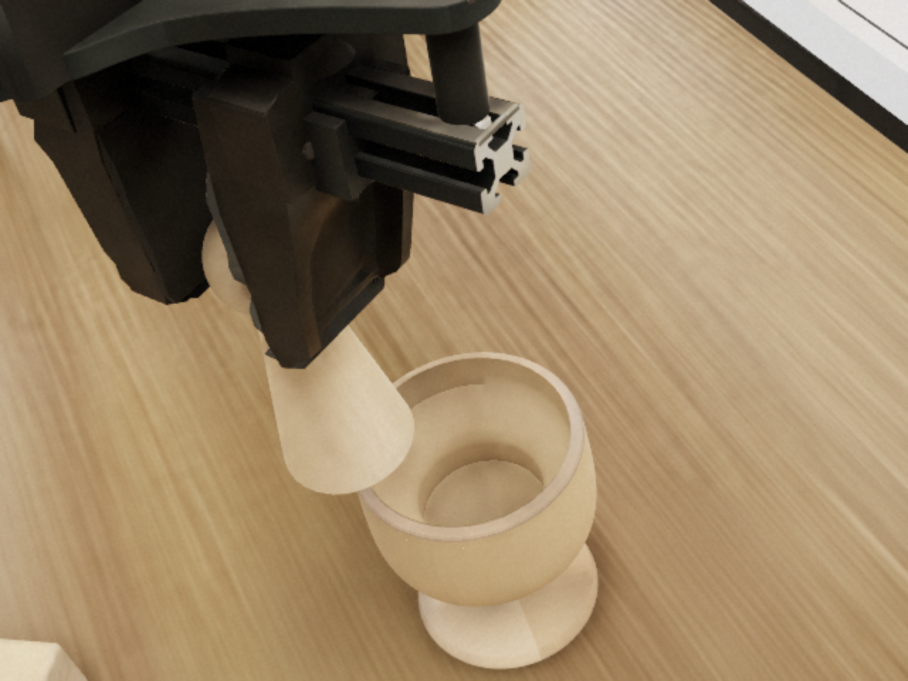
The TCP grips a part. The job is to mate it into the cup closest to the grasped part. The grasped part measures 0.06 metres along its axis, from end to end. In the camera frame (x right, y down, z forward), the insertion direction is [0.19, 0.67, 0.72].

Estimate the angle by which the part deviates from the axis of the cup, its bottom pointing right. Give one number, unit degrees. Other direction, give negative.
1.2

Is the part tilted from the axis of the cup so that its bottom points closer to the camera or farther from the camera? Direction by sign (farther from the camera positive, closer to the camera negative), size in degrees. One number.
2.2

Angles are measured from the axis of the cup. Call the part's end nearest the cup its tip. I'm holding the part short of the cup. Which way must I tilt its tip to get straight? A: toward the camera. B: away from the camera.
A

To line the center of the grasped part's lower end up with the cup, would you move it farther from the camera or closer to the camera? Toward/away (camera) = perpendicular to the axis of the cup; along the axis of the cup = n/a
Farther

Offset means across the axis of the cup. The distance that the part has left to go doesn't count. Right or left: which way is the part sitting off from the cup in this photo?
left

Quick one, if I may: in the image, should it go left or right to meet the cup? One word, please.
right
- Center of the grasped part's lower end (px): (348, 438)
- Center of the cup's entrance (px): (465, 439)
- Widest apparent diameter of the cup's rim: 212 px
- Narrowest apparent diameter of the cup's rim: 163 px
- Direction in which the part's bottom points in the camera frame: [0.20, 0.63, 0.75]

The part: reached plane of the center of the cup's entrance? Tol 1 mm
No
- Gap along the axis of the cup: 19.9 mm
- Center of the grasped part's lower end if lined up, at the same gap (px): (446, 374)
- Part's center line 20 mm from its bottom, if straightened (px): (320, 367)
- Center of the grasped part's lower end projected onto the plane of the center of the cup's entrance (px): (373, 500)
